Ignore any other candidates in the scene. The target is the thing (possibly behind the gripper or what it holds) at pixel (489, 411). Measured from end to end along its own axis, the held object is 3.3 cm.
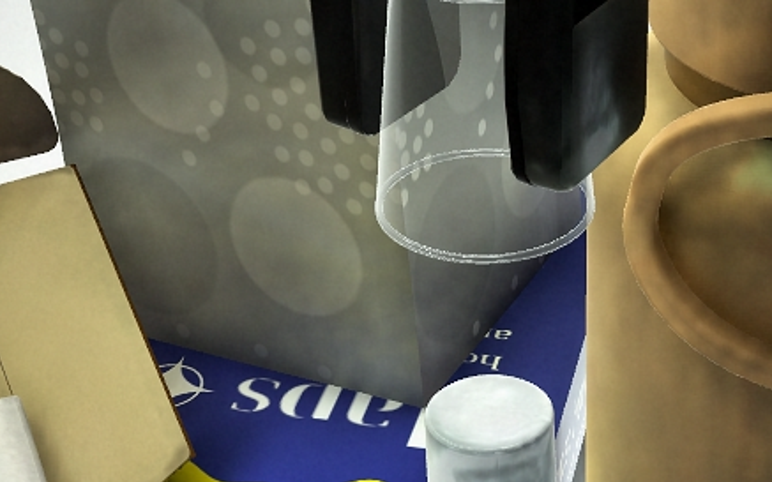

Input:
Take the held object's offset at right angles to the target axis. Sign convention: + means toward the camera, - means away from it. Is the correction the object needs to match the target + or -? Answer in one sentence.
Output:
The correction is +.
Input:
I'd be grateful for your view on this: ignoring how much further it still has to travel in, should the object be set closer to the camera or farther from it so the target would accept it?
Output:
closer
